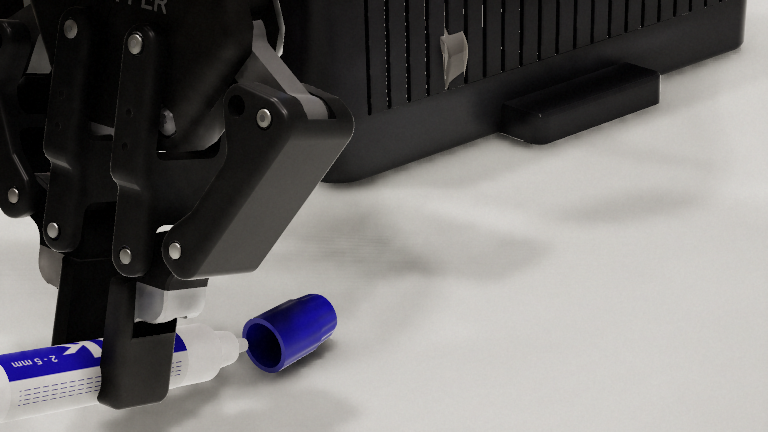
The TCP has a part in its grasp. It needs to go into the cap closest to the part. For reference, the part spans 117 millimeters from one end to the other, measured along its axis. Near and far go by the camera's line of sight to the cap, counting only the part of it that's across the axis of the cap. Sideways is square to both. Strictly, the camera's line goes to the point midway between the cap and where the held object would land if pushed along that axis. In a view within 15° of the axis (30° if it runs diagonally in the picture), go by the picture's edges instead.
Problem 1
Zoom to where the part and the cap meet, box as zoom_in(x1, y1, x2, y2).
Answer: zoom_in(150, 260, 320, 430)
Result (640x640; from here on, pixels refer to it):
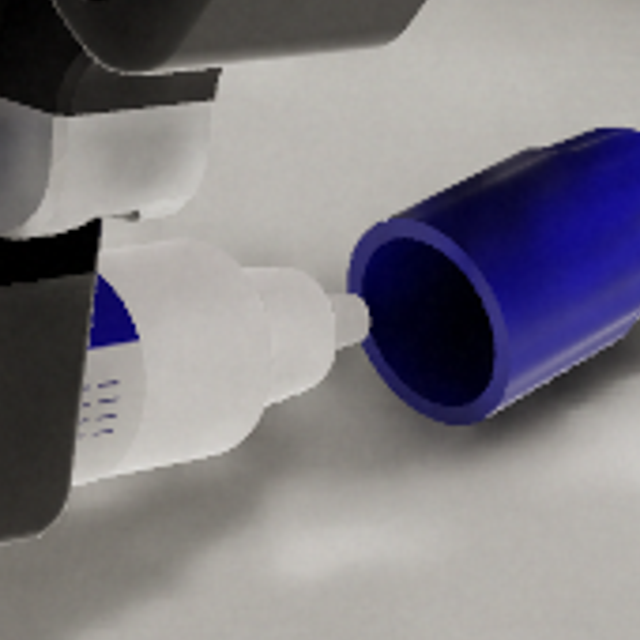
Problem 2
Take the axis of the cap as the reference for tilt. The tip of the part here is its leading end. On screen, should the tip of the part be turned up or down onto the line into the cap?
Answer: up
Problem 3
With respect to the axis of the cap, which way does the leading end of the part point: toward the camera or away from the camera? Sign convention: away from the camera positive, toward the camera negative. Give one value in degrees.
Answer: 9
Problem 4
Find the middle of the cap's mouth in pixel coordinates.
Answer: (428, 322)
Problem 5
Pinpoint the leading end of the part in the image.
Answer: (352, 318)
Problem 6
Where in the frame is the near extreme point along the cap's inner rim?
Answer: (479, 294)
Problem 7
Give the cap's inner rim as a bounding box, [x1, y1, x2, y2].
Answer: [362, 238, 494, 406]
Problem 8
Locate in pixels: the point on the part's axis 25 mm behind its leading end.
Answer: (134, 357)
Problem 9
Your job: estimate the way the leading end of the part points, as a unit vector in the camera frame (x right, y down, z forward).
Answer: [0.62, -0.07, 0.78]
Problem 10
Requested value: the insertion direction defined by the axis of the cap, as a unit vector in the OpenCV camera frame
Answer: [0.64, -0.33, 0.70]
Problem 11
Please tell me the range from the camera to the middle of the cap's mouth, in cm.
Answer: 55.0 cm
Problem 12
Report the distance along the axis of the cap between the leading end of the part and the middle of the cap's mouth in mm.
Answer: 6.6 mm
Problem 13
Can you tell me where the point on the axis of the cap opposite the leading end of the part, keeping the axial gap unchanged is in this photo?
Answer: (372, 353)
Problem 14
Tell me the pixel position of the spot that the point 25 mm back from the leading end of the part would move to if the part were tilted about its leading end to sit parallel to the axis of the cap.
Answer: (132, 437)
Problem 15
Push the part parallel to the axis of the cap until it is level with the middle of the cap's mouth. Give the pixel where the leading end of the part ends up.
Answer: (408, 288)
